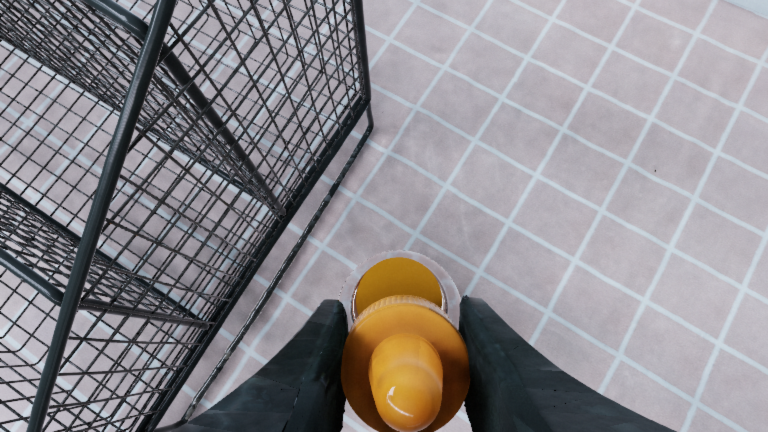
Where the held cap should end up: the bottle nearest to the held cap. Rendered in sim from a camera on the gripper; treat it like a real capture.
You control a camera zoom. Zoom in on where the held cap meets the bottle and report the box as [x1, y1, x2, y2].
[230, 132, 530, 432]
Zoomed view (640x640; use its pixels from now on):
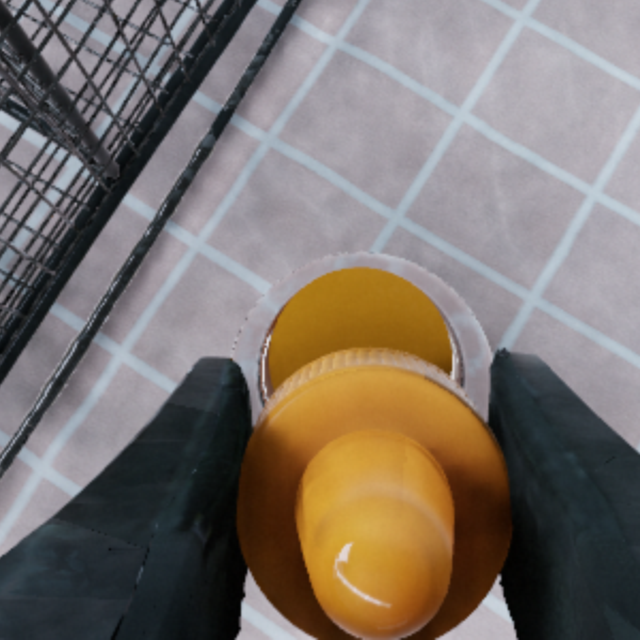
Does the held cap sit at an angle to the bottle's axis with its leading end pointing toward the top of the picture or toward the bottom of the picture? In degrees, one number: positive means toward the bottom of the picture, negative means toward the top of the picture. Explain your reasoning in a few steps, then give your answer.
Leading end at (370, 474)
30 mm back along its center line: (375, 533)
If it were straight, that would be at (372, 484)
The difference has a component of 48.5 px toward the bottom of the picture
At about 11.12 px/mm, that's 48.5 / 11.12 = 4.4 mm
Its rear end leans asin(4.4 / 30) = 8° that way, so its leading end points toward the top of the picture
Answer: -8
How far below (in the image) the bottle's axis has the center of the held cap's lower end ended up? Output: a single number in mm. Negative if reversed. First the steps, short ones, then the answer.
Leading end at (370, 474), bottle at (359, 358)
Gap along the axis ≈ 7.2 mm
Pushed straight on, it lands at (370, 472)
Its miss has a component of 114.6 px toward the bottom of the picture
Scale that way ≈ 7.59 px/mm
Offset = 114.6 / 7.59 = 15.1 mm
Answer: 15.1
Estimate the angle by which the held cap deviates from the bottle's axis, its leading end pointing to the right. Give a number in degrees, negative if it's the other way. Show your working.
Leading end at (370, 474)
30 mm back along its center line: (375, 533)
If it were straight, that would be at (372, 484)
The difference has a component of 2.2 px to the right
At about 10.53 px/mm, that's 2.2 / 10.53 = 0.2 mm
Its rear end leans asin(0.2 / 30) = 0° that way
Answer: 0
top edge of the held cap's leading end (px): (369, 347)
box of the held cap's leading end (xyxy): [245, 347, 496, 606]
